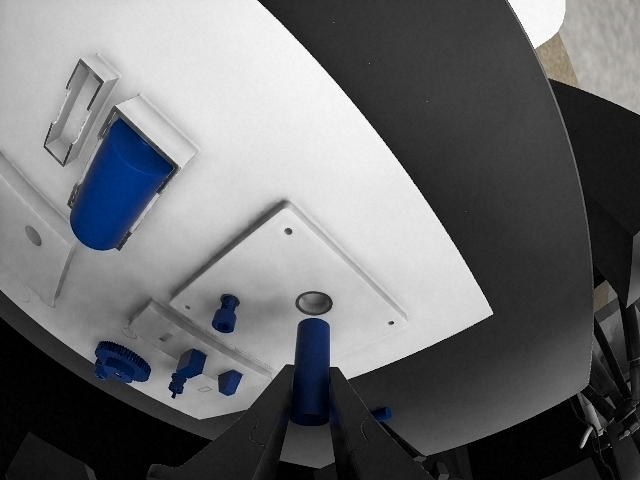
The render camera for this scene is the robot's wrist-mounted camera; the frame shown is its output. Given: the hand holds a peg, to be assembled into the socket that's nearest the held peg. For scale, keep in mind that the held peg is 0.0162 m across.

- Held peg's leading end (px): (313, 326)
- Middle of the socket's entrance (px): (314, 303)
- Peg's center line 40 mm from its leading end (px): (310, 401)
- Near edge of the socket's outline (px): (314, 293)
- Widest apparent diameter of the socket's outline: 30 px
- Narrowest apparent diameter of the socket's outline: 20 px
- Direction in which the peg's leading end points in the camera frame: [0.03, -0.61, 0.79]
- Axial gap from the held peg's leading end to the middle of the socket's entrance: 21.7 mm
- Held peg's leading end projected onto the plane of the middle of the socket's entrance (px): (315, 295)
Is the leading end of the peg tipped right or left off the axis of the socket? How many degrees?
0 degrees
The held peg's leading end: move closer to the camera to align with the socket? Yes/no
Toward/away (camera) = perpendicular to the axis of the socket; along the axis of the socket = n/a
No
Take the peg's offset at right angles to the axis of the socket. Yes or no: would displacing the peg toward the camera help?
No
